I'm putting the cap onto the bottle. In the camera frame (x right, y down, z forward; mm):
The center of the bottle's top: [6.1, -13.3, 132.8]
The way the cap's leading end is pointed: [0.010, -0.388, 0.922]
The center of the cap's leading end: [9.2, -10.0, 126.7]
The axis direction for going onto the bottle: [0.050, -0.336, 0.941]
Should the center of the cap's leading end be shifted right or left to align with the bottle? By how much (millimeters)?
left, 3 mm
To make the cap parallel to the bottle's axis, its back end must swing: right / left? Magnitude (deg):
left, 2.3 degrees
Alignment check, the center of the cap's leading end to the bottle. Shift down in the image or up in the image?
up
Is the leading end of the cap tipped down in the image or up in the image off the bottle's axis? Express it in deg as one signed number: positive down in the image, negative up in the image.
-3.2
